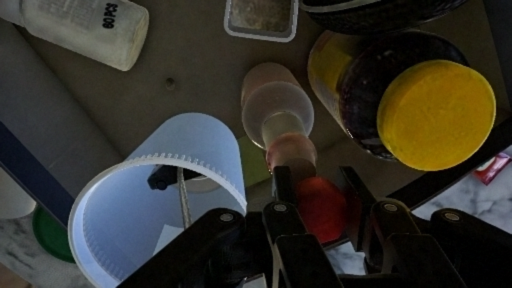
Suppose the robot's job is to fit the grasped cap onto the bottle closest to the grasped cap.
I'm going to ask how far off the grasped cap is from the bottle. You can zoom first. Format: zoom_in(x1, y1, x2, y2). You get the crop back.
zoom_in(260, 120, 380, 240)
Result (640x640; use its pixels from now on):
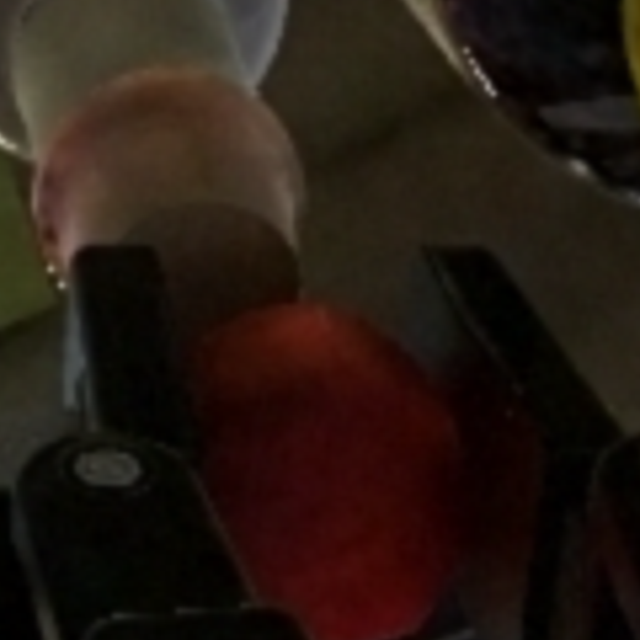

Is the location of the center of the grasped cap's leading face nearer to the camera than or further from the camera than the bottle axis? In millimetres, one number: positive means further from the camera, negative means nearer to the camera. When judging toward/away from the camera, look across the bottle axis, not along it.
9.9

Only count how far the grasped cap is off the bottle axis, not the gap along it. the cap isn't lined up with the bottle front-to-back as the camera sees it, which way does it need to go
forward, toward the camera
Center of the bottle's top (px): (200, 296)
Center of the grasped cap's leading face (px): (288, 438)
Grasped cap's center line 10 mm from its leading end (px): (311, 495)
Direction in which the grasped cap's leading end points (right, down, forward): [-0.03, -0.29, 0.96]
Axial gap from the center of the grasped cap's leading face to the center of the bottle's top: 10.4 mm
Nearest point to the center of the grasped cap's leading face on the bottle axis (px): (219, 353)
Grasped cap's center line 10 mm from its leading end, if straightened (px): (312, 504)
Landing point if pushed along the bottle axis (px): (265, 377)
